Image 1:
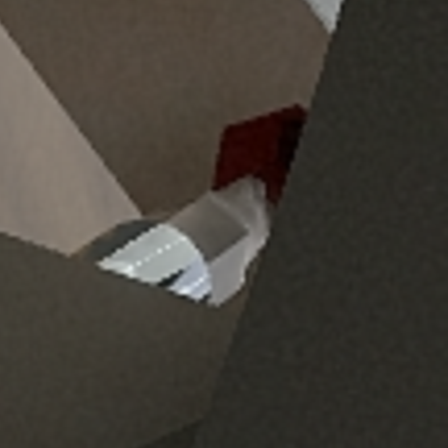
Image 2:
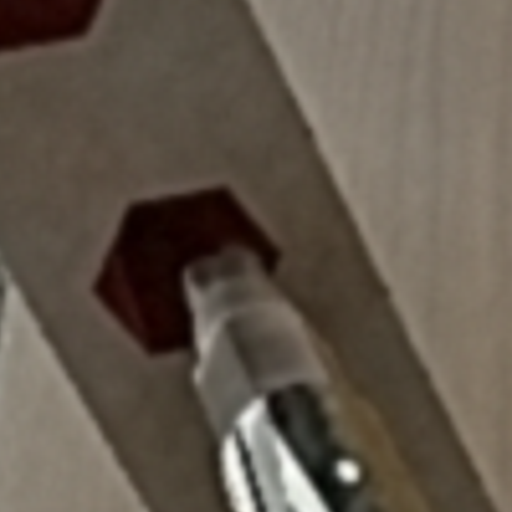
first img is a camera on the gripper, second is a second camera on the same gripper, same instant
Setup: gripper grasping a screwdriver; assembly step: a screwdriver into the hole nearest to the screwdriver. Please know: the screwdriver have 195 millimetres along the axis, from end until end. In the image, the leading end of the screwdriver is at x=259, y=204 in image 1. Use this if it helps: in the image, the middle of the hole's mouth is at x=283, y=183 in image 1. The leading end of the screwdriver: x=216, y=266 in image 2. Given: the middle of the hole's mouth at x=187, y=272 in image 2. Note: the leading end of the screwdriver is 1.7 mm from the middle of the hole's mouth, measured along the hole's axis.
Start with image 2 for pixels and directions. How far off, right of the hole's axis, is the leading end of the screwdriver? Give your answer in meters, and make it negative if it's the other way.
0.0017
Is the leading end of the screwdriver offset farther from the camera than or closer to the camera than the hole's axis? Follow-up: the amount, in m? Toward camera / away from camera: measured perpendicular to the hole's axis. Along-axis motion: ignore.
Closer, 0.0003 m
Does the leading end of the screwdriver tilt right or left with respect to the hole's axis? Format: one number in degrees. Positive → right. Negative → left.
0
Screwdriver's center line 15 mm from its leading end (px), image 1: x=194, y=251
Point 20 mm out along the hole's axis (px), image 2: x=248, y=416
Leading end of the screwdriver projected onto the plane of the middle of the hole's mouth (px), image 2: x=211, y=256
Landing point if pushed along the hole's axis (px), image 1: x=266, y=198
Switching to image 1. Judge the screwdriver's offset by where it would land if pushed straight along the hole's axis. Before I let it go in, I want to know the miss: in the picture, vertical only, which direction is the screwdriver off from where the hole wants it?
Down
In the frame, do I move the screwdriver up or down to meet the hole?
up
